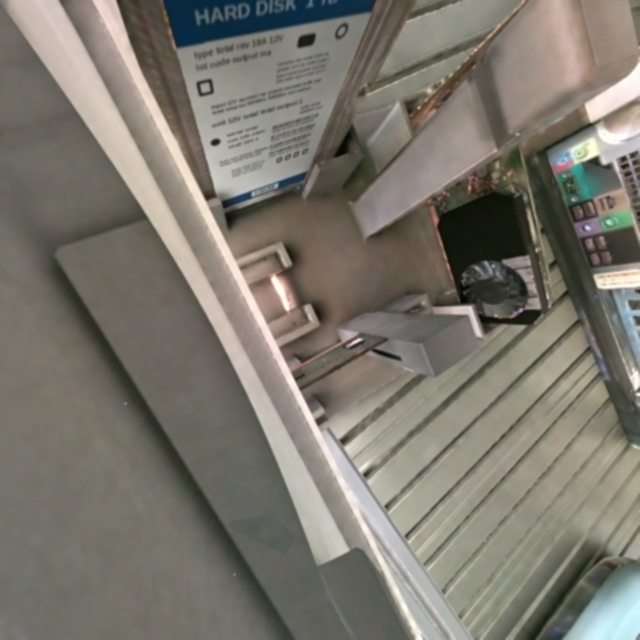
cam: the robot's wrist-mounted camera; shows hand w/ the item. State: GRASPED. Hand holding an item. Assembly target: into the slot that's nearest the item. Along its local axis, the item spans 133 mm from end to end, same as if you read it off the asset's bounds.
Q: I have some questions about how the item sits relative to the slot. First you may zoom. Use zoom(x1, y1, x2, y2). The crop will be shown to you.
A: zoom(260, 270, 430, 440)
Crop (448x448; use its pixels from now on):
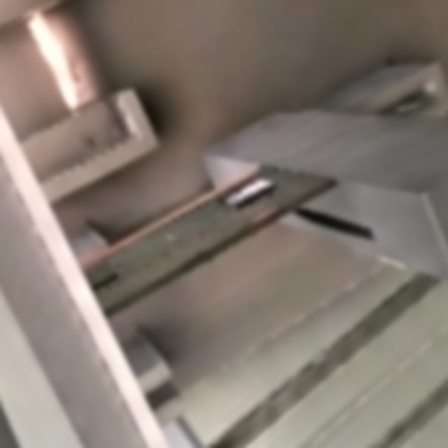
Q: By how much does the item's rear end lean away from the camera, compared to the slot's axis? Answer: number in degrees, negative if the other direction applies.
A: 0
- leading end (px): (296, 173)
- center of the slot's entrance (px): (327, 221)
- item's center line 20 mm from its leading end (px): (216, 218)
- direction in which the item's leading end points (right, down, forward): [0.87, -0.44, 0.24]
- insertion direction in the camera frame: [0.86, -0.44, 0.24]
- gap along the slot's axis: 2 mm
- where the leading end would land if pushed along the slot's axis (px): (302, 169)
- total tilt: 0°
